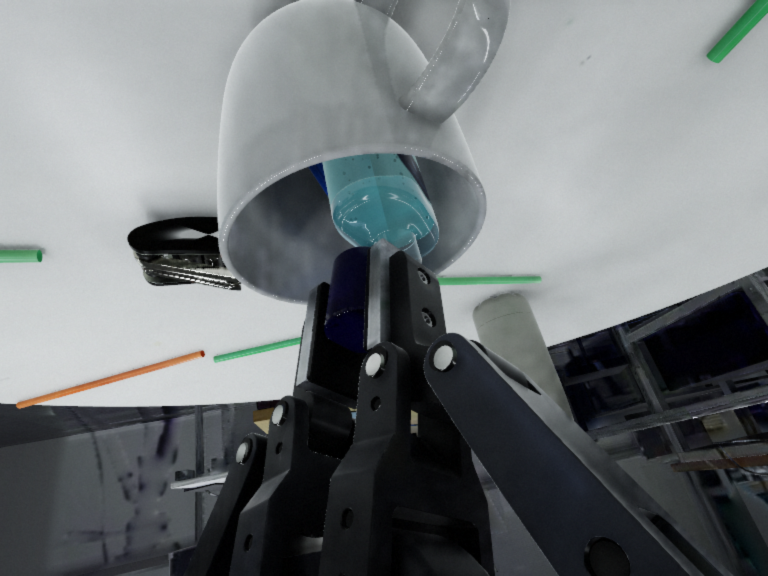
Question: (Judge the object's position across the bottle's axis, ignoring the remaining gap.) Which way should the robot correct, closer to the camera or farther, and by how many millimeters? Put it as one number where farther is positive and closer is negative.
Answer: +2.1 mm

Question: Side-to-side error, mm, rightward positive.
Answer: -11.8 mm

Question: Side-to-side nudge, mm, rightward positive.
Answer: 11.8 mm

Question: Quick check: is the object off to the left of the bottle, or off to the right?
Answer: It's off to the left.

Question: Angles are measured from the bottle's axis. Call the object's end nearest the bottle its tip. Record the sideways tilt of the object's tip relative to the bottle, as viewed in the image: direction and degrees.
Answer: Right, 8.9°

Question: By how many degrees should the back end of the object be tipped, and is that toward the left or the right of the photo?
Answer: 8.9°, toward the right.

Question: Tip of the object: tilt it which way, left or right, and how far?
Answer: 8.9° to the left

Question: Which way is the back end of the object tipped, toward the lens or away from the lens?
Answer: Toward the lens

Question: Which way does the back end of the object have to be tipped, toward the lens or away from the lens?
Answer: Away from the lens
